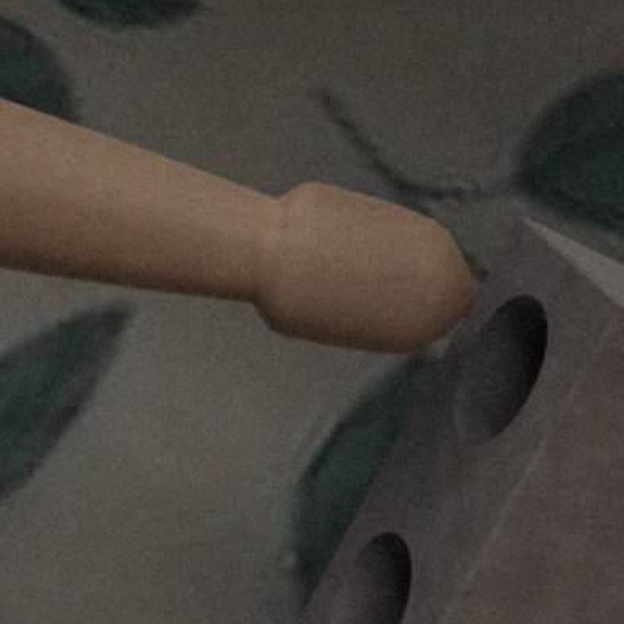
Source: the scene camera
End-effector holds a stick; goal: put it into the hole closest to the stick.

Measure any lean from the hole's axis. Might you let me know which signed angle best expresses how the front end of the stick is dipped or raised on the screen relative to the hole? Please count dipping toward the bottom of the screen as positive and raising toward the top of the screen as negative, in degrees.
-10°

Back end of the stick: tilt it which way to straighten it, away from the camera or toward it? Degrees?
Toward the camera, 13°

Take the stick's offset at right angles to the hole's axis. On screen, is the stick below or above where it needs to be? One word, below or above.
above

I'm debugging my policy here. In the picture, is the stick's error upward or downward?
Upward

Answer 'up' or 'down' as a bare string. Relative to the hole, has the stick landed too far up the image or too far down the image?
up
